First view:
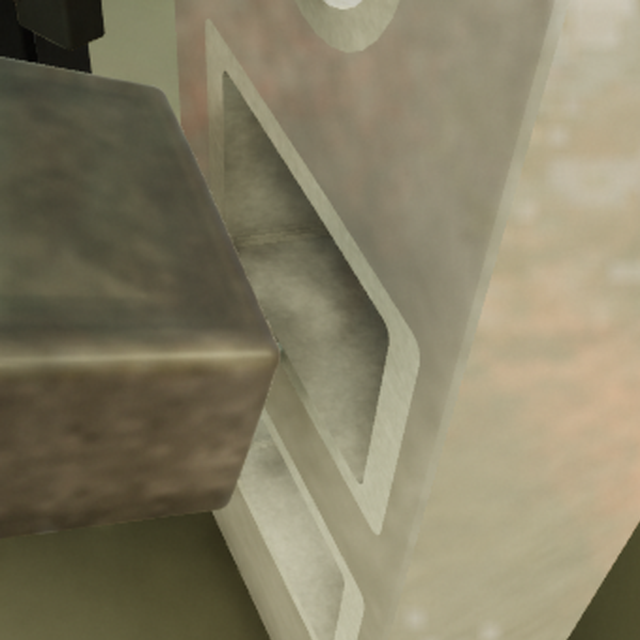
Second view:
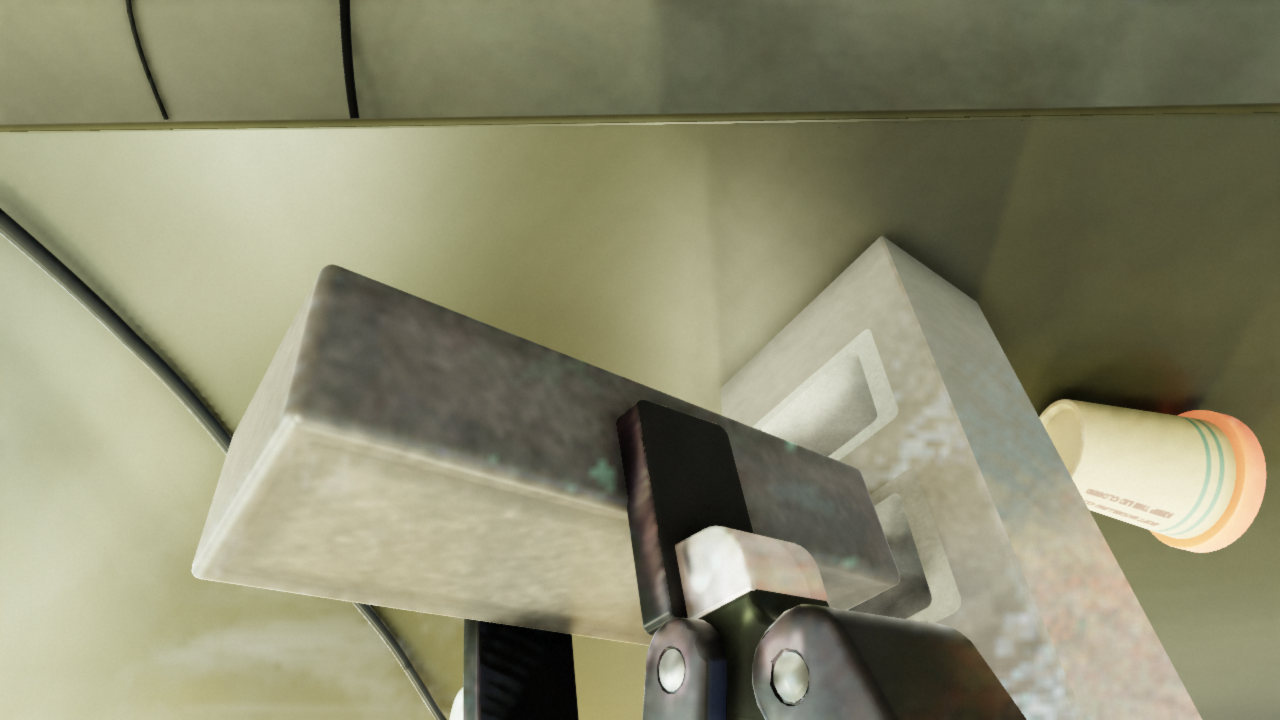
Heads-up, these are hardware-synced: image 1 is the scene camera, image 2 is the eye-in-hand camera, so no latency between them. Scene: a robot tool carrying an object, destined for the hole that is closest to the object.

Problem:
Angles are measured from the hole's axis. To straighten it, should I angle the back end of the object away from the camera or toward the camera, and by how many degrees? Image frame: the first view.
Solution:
Away from the camera, 6.5 degrees
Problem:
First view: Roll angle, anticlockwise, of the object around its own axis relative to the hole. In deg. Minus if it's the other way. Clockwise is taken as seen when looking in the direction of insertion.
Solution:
-1.3
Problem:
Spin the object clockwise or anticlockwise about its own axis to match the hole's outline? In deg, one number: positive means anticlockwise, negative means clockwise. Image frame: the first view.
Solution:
1.3
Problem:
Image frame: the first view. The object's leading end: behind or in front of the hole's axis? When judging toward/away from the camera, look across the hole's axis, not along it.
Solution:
behind
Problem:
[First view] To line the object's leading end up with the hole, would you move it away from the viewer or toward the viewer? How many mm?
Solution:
2.1 mm toward
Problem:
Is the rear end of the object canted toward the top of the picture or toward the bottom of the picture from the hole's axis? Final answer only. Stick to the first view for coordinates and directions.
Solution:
up
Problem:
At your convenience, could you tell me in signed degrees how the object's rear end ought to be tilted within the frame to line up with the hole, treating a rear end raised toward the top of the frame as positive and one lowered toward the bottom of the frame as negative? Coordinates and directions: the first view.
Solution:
-11.0°
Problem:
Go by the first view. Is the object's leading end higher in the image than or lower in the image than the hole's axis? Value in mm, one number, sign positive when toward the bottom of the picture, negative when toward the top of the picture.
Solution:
0.2
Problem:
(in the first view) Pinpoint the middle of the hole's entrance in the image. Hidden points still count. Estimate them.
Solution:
[292, 278]
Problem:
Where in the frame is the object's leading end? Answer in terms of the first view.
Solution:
[199, 294]
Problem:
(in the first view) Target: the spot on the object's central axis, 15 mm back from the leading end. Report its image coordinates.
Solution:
[67, 290]
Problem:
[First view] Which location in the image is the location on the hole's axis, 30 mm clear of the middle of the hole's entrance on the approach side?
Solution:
[39, 318]
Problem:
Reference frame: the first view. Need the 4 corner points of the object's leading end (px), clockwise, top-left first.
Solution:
[167, 82], [293, 354], [232, 513], [132, 252]
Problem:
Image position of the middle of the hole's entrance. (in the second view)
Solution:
[834, 591]
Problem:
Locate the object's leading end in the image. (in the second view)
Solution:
[802, 567]
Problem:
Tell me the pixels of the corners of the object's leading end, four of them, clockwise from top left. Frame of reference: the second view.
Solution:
[722, 554], [862, 466], [906, 583], [745, 662]
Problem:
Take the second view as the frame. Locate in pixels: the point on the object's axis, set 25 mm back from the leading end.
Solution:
[727, 547]
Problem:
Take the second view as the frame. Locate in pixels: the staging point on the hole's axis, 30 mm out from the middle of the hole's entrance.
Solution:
[740, 548]
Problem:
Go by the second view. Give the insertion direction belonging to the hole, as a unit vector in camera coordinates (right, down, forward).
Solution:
[0.83, 0.44, 0.33]
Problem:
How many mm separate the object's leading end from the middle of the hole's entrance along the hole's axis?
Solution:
11.7 mm
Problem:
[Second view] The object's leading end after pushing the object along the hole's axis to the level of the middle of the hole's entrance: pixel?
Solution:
[837, 583]
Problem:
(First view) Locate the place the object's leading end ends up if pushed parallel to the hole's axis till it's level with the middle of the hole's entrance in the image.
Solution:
[288, 280]
